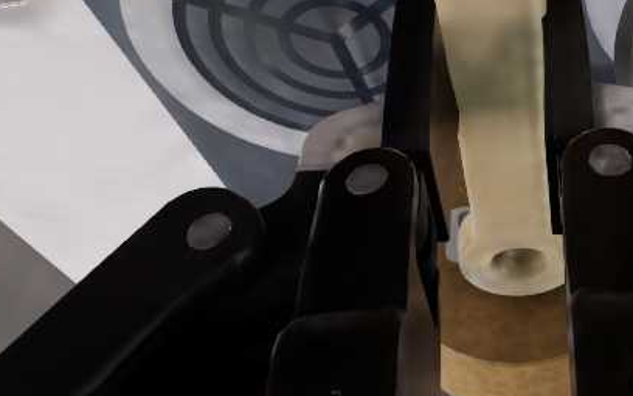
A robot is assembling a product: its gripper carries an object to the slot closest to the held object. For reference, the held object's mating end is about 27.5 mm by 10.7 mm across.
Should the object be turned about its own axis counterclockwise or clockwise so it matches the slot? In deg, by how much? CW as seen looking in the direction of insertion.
1° clockwise
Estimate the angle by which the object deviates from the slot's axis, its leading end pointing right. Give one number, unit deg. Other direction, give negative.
0
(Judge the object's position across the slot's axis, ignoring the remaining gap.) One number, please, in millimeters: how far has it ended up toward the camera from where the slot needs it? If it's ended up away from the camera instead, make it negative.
+14.0 mm
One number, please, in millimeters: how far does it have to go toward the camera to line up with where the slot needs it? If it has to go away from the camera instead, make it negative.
-14.0 mm
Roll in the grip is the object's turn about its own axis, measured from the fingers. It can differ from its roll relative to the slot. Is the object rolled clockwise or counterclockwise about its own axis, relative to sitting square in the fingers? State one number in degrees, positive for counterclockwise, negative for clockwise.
0
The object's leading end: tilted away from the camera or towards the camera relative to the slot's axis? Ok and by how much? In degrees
3° towards
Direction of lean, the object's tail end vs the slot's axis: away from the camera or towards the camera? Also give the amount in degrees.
3° away
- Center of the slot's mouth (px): (516, 230)
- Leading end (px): (522, 279)
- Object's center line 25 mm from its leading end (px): (515, 216)
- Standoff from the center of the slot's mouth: 0.8 mm
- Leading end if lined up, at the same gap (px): (516, 228)
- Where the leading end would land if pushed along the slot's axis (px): (522, 281)
